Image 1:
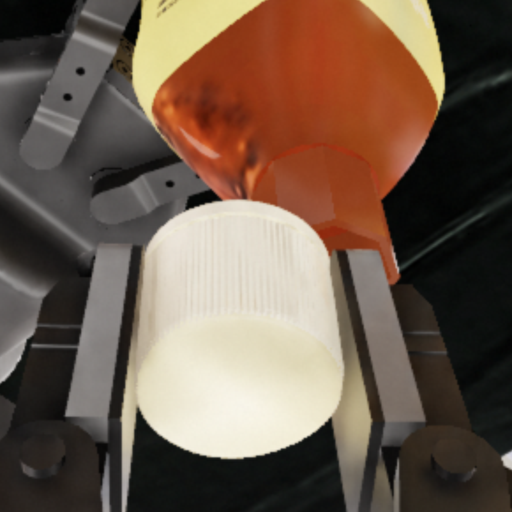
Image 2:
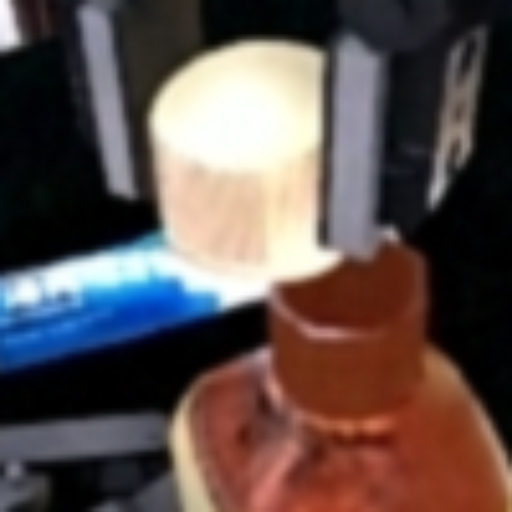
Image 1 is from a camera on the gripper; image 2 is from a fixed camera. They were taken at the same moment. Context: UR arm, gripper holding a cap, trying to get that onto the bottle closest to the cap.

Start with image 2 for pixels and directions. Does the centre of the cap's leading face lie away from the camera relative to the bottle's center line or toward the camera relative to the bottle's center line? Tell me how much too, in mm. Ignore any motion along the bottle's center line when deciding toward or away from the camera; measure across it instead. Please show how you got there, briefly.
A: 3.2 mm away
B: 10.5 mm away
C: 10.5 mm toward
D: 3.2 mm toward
Image 2: leading end at [261, 220], bottle at [345, 280]
Image 1: leading end at [237, 272], bottle at [328, 276]
Let g be the gap along the axis, d the offset away from image 2's camera, and s the offset to the right in image 2
s ≈ -12.5 mm
In image 2 it looks 9.9 mm out along the axis: 0.66 g + 0.75 d + 0.04 s = 9.9
In image 1 it looks -2.9 mm out along the axis: 0.68 g - 0.72 d - 0.16 s = -2.9
Solving: g = 3.9 mm, d = 10.5 mm
=> B

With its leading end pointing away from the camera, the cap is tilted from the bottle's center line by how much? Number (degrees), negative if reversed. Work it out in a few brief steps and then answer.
If it were straight, the cap would be seen about 44° from end-on
It's seen about 45° from end-on
Its back end leans 45 - 44 = 1° away from the camera, so its leading end points toward the camera
=> -1

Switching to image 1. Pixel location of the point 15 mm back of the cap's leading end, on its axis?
[239, 339]

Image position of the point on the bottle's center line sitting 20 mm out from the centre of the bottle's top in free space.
[343, 366]

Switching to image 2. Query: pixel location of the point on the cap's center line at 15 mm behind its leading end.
[256, 151]

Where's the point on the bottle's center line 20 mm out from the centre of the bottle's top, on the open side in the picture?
[347, 189]

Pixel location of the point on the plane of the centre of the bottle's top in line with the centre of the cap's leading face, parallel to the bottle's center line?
[262, 235]

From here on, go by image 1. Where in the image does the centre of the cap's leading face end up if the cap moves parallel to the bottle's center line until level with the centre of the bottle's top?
[236, 256]
